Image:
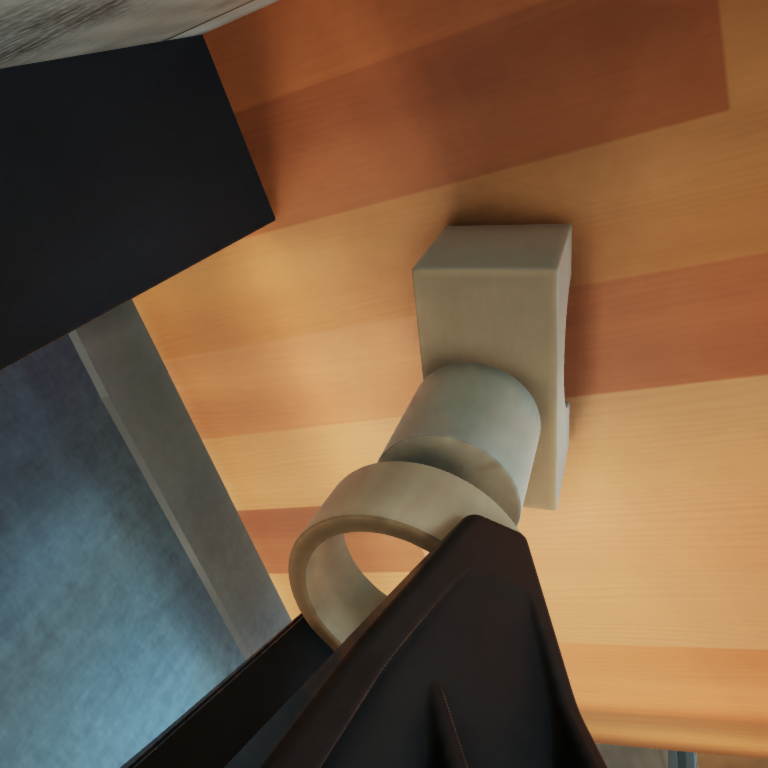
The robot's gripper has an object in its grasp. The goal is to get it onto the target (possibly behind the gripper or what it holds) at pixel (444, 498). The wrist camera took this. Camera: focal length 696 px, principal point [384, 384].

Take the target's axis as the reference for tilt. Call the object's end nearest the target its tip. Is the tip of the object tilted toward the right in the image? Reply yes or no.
yes
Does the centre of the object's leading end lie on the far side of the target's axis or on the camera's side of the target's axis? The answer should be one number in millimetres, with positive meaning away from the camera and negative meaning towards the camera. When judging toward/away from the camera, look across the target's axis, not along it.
6
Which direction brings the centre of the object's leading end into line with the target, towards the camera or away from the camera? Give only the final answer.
Towards
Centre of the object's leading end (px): [424, 551]
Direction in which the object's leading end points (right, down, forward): [0.39, -0.48, 0.79]
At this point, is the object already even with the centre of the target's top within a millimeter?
No
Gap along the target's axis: 9 mm
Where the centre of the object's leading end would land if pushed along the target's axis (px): [436, 519]
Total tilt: 4.6°
